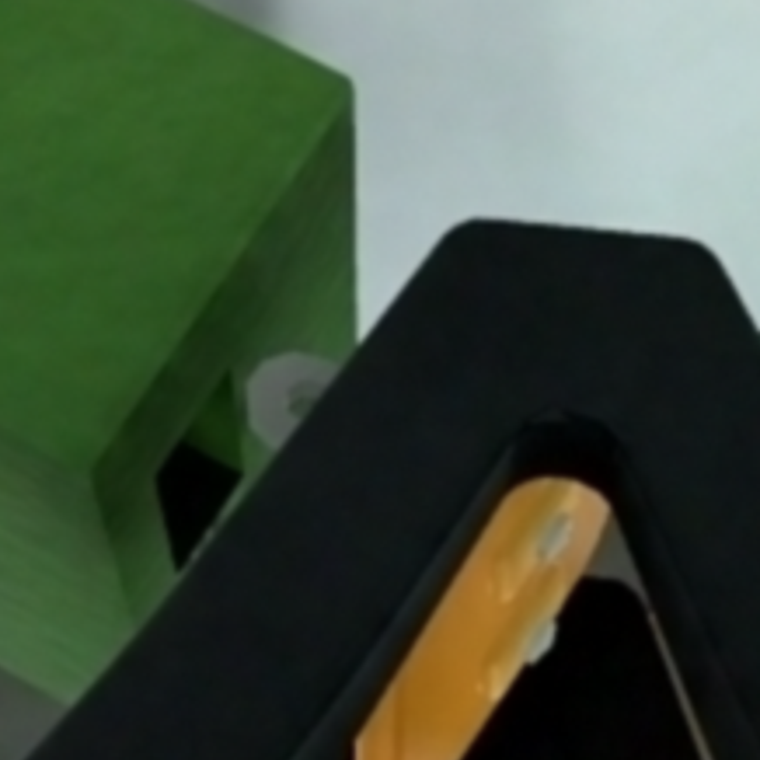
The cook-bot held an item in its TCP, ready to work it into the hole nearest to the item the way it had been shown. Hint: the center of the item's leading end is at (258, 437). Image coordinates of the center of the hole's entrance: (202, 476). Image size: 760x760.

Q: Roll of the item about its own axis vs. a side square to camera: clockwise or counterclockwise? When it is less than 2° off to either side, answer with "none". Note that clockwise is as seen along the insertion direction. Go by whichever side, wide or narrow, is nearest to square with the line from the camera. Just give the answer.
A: clockwise

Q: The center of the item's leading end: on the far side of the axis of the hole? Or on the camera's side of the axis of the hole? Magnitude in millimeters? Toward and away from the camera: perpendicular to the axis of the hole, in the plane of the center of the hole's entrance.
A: camera's side, 9.9 mm

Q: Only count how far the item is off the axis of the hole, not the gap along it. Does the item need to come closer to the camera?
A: No.

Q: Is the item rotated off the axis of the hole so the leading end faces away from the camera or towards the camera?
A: away

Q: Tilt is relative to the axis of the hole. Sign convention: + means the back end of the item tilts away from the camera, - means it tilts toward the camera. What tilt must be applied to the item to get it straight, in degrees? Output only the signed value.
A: +5

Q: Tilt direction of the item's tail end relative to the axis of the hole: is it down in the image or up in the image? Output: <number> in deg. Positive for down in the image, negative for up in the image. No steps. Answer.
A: 0

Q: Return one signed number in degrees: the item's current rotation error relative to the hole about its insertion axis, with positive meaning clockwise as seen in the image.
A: 8

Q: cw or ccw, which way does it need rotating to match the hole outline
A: ccw
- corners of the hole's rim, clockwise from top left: (230, 365), (244, 475), (176, 577), (154, 477)
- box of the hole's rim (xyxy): [154, 365, 244, 577]
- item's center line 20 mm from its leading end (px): (541, 587)
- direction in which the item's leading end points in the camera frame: [-0.84, -0.45, 0.30]
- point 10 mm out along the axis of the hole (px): (331, 546)
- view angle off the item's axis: 70°
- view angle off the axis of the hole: 74°
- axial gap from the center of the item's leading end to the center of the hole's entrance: 4.8 mm
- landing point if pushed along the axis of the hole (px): (192, 402)
